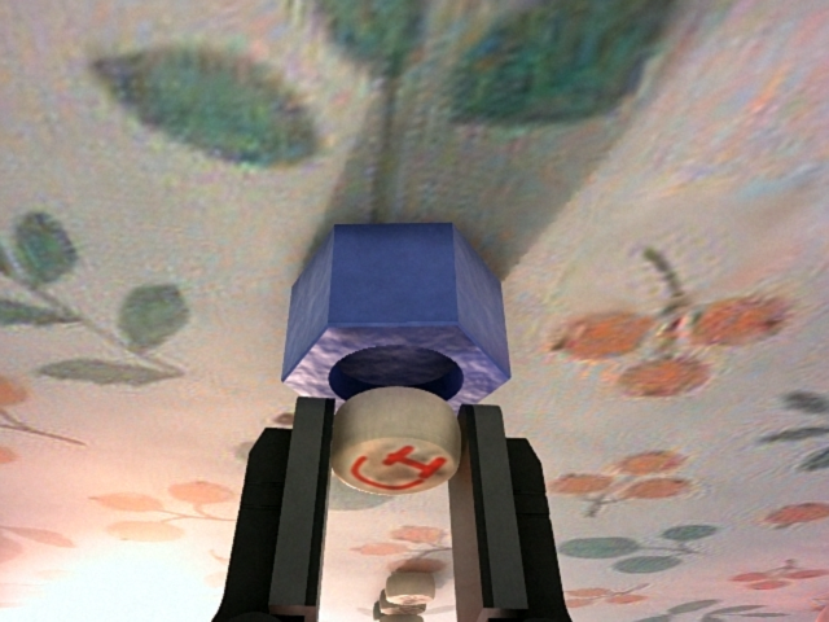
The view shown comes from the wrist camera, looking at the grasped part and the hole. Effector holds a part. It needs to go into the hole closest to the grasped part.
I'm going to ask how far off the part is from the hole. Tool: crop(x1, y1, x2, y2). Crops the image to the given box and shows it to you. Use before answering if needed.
crop(250, 290, 520, 560)
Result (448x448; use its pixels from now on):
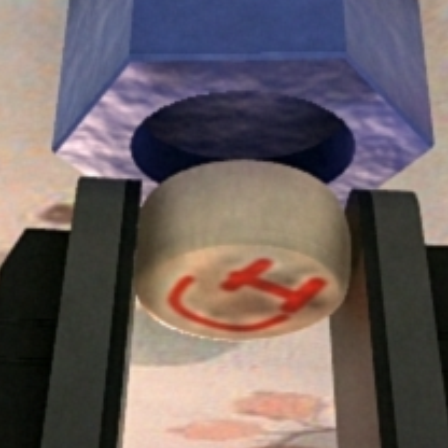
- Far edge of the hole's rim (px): [242, 203]
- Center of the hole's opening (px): [243, 151]
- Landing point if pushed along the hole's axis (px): [241, 170]
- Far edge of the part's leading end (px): [241, 267]
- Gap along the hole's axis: 5.7 mm
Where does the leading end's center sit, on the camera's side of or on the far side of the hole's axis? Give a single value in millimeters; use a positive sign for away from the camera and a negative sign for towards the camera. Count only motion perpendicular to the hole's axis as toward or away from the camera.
+4.5
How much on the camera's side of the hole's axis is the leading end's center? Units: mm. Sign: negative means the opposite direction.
-4.5
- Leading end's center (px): [241, 215]
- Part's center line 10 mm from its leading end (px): [242, 294]
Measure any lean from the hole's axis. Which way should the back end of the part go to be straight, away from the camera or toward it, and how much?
Away from the camera, 6 degrees.
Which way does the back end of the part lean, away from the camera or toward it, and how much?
Toward the camera, 6 degrees.
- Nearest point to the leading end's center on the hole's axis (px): [243, 196]
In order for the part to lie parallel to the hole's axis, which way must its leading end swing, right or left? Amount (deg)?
Right, 1°
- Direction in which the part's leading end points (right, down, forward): [-0.03, -0.75, 0.67]
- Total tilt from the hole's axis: 6°
